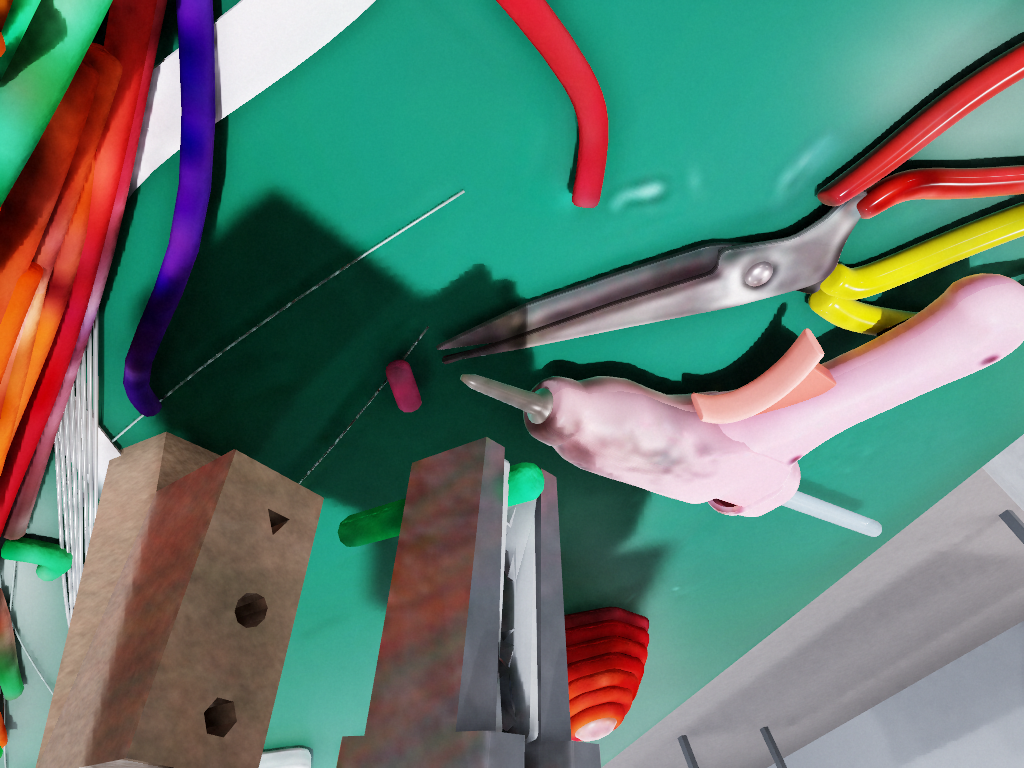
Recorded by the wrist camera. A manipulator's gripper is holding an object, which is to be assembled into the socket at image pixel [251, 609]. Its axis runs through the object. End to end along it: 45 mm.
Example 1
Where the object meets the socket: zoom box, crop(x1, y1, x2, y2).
crop(200, 470, 430, 700)
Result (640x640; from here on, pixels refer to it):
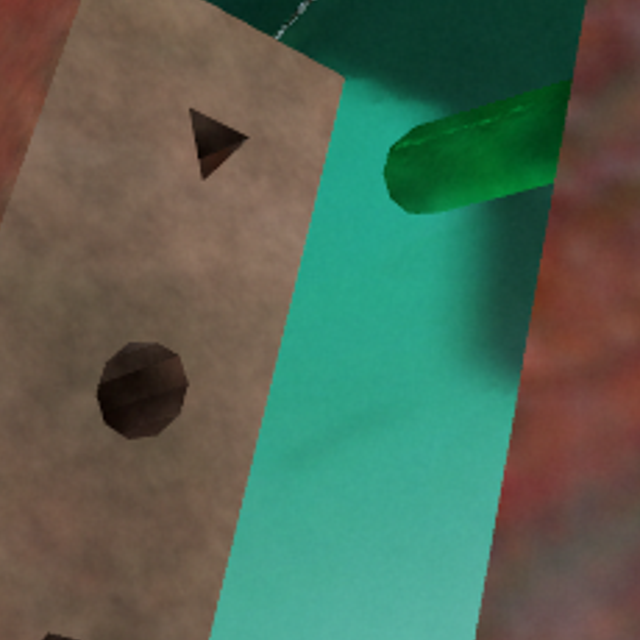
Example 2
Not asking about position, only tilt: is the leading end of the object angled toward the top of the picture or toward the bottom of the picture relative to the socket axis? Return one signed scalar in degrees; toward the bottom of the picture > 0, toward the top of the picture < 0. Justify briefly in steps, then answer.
Leading end at [410, 174]
10 mm back along its center line: [509, 146]
If it were straight, that would be at [512, 134]
The difference has a component of 10.2 px toward the bottom of the picture
At about 15.3 px/mm, that's 10.2 / 15.3 = 0.7 mm
Its tail end leans asin(0.7 / 10) = 4° that way, so its leading end points toward the top of the picture
Answer: -4
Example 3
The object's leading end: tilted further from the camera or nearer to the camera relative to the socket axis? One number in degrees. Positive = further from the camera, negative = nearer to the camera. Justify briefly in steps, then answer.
If it were straight, the object would be seen about 44° from end-on
It's seen about 41° from end-on
Its tail end leans 44 - 41 = 3° nearer to the camera, so its leading end points further from the camera
Answer: 3
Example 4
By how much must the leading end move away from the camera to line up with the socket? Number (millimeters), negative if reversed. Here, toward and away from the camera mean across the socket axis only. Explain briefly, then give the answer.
Leading end at [410, 174], socket at [143, 388]
Gap along the axis ≈ 26.5 mm
Pushed straight in, it lands at [172, 267]
Its miss has a component of 61.8 px further from the camera
Scale that way ≈ 12.0 px/mm
Offset = 61.8 / 12.0 = 5.1 mm
Answer: -5.1
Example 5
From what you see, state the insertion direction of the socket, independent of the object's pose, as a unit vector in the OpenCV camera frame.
[-0.80, 0.37, 0.48]
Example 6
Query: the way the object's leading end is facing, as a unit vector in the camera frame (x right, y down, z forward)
[-0.79, 0.31, 0.54]
